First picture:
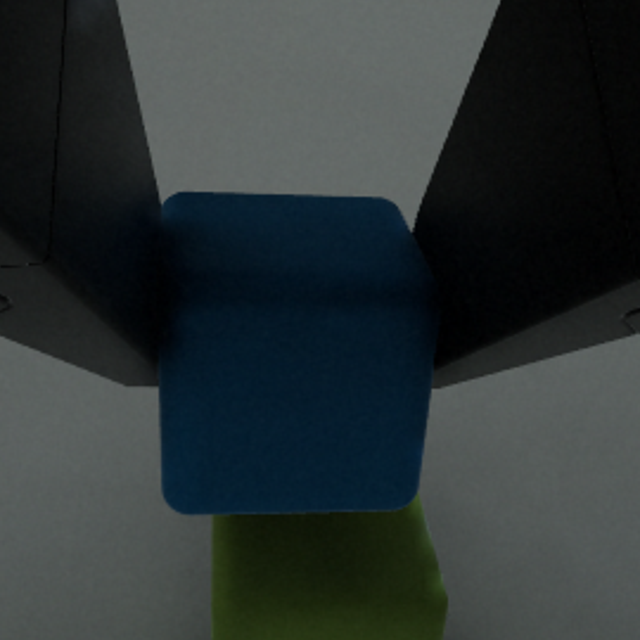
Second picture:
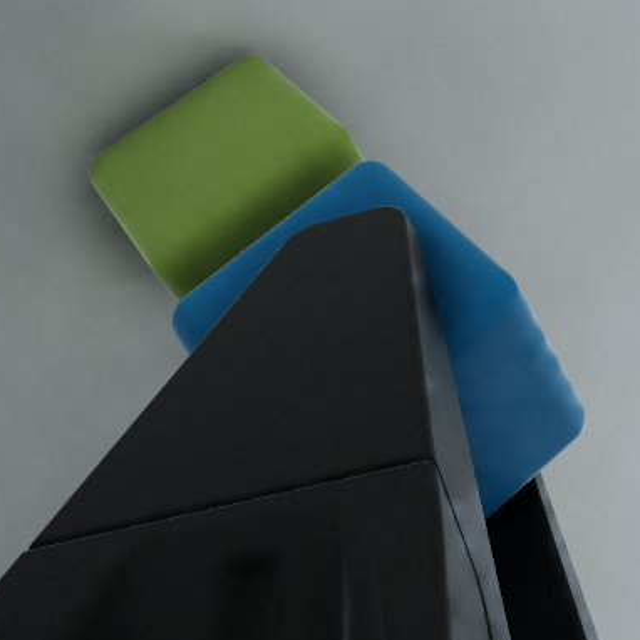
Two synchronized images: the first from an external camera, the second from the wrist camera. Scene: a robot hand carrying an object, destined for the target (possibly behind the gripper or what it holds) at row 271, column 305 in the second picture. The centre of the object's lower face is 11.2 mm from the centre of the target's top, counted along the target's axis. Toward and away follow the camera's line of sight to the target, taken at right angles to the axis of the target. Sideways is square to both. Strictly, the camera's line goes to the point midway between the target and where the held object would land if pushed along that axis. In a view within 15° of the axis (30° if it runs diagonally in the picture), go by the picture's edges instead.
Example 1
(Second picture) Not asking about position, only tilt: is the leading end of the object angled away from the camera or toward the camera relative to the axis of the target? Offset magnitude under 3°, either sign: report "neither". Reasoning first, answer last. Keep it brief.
If it were straight, the object would be seen about 43° from end-on
It's seen about 44° from end-on
Its back end leans 44 - 43 = 1° away from the camera, so its leading end points toward the camera
Answer: neither
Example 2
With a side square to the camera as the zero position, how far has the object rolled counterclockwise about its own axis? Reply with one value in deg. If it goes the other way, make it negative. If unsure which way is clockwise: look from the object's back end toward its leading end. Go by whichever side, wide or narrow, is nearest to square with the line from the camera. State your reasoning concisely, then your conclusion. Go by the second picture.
Across its leading end, its midline runs from (225, 376) to (415, 224)
Square to the camera, that would run from (227, 378) to (413, 221)
So it's rolled about 2° clockwise
Answer: -2
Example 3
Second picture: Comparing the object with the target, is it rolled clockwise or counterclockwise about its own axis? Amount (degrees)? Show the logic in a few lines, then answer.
Across its leading end, its midline runs from (225, 376) to (415, 224)
Matched to the target, that would run from (223, 374) to (416, 226)
So it's rolled about 2° counterclockwise
Answer: Counterclockwise, 2°
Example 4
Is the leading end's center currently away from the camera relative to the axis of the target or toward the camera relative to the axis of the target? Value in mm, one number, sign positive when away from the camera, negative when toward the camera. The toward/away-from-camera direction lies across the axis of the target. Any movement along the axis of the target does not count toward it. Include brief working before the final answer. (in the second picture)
The second picture: leading end at (322, 298), target at (305, 271)
The first picture: leading end at (283, 455), target at (325, 529)
Let g be the gap along the axis, d the offset away from the second picture's camera, and s the offset to the right in the second picture
s ≈ -0.6 mm
In the second picture it looks 3.4 mm out along the axis: 0.66 g + 0.75 d = 3.4
In the first picture it looks -5.2 mm across the axis (right is positive): 0.98 d - 0.2 s = -5.2
Solving: g = 11.3 mm, d = -5.4 mm
Answer: -5.4
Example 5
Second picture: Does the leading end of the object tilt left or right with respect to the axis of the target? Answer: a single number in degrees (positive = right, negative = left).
0
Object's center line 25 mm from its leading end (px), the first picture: (293, 244)
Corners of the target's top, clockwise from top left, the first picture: (217, 472), (414, 471), (448, 594), (217, 600)
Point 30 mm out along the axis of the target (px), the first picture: (339, 297)
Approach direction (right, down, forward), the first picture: [-0.08, 0.85, 0.53]
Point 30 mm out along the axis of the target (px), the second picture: (442, 424)
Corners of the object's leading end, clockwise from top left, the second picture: (156, 306), (366, 144), (457, 292), (284, 436)
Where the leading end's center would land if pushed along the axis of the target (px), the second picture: (277, 247)
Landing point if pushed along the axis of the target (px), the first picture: (280, 535)
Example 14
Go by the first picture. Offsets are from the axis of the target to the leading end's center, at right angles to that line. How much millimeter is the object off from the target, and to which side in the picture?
5.3 mm to the left
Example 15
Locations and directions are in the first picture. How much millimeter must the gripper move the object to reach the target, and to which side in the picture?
5.3 mm to the right
